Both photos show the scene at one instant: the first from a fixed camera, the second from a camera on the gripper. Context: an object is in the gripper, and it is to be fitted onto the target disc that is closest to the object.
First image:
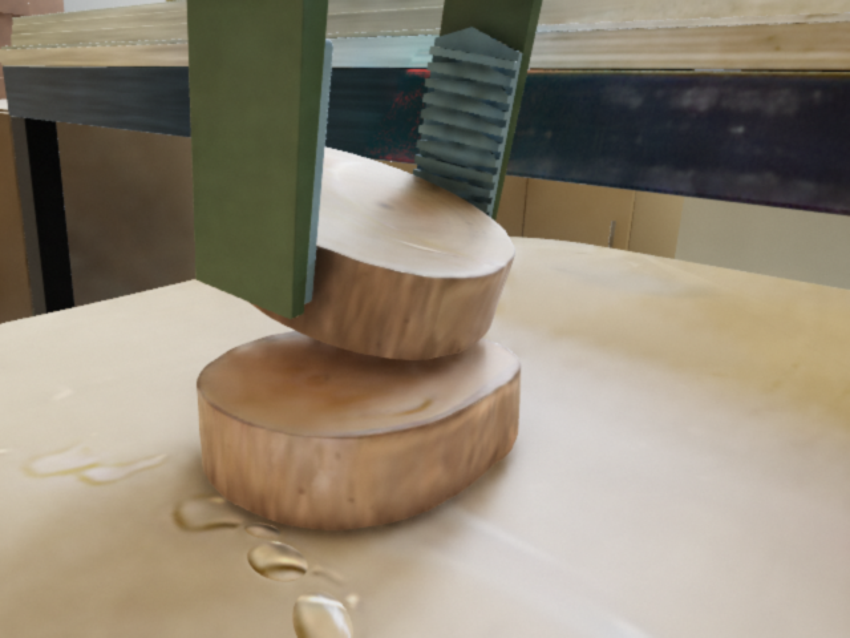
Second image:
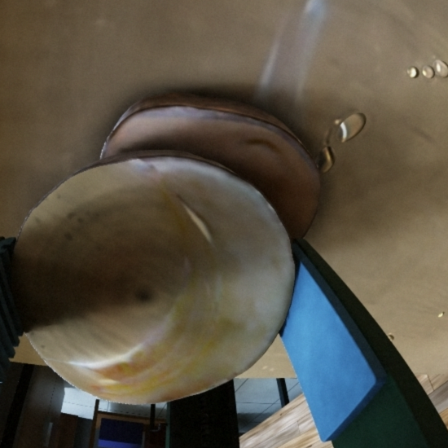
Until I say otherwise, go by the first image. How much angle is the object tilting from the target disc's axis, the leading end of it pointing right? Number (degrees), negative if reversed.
-15

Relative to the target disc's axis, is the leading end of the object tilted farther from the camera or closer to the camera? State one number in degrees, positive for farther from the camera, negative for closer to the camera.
11

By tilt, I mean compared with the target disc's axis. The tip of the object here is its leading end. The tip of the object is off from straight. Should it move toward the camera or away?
toward

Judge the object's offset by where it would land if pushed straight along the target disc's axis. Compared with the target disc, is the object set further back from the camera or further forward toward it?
Further back

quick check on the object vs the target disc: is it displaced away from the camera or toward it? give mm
away from the camera, 24.3 mm

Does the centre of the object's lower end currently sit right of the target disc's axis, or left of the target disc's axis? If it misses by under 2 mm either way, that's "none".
left

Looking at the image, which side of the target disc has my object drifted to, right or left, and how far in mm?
Left, 4.8 mm

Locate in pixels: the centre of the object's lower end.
(351, 272)

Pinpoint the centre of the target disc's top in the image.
(370, 367)

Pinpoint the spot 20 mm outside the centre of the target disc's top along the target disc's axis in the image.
(373, 275)

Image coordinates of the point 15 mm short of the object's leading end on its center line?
(369, 215)

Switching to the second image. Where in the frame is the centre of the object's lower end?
(153, 273)

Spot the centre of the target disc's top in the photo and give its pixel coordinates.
(214, 199)

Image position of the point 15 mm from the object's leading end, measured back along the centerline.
(150, 298)

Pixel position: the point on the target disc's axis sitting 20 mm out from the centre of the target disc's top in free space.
(223, 237)

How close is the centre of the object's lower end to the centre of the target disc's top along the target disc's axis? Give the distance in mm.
14.7 mm

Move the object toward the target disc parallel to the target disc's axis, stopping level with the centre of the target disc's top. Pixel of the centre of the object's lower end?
(155, 243)

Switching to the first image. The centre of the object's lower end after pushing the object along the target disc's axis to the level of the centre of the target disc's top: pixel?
(350, 331)

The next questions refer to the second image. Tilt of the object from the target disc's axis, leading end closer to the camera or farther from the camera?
farther

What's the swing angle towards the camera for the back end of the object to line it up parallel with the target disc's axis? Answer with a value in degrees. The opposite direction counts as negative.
-18

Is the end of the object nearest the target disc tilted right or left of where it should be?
left

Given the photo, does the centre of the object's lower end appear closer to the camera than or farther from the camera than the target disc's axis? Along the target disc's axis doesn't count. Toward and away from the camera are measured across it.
farther
